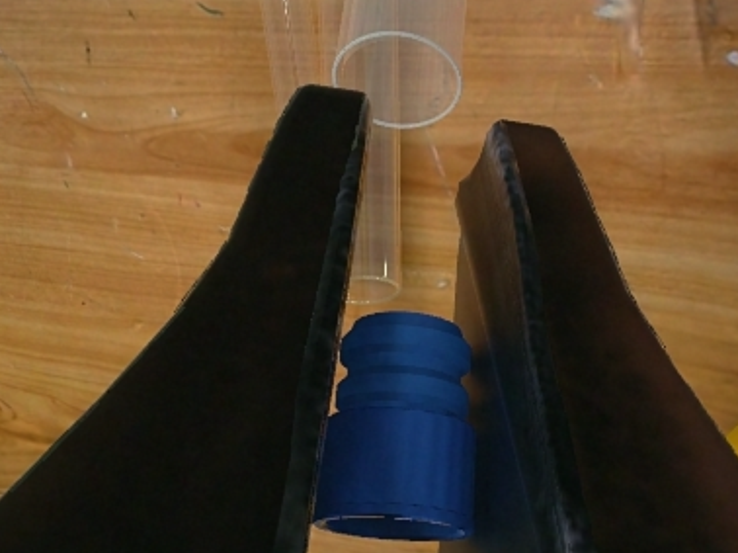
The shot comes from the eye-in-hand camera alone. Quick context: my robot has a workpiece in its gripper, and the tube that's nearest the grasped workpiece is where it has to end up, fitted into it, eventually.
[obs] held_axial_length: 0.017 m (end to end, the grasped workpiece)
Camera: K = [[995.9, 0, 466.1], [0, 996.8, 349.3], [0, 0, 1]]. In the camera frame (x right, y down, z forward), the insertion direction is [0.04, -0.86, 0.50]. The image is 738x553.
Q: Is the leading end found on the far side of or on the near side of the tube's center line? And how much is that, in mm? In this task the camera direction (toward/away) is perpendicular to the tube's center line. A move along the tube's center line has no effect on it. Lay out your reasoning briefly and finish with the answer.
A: Leading end at (407, 330), tube at (397, 83)
Gap along the axis ≈ 24.3 mm
Pushed straight in, it lands at (426, 116)
Its miss has a component of 29.2 px to the far side
Scale that way ≈ 7.53 px/mm
Offset = 29.2 / 7.53 = 3.9 mm
=> 3.9 mm to the far side

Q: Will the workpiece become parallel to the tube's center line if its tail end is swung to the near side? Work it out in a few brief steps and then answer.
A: If it were straight, the workpiece would be seen about 59° from end-on
It's seen about 70° from end-on
Its tail end leans 70 - 59 = 11° to the far side, so its leading end points to the near side
=> yes
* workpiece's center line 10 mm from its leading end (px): (399, 446)
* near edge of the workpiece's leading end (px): (411, 307)
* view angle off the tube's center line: 45 degrees
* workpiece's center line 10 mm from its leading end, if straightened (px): (398, 438)
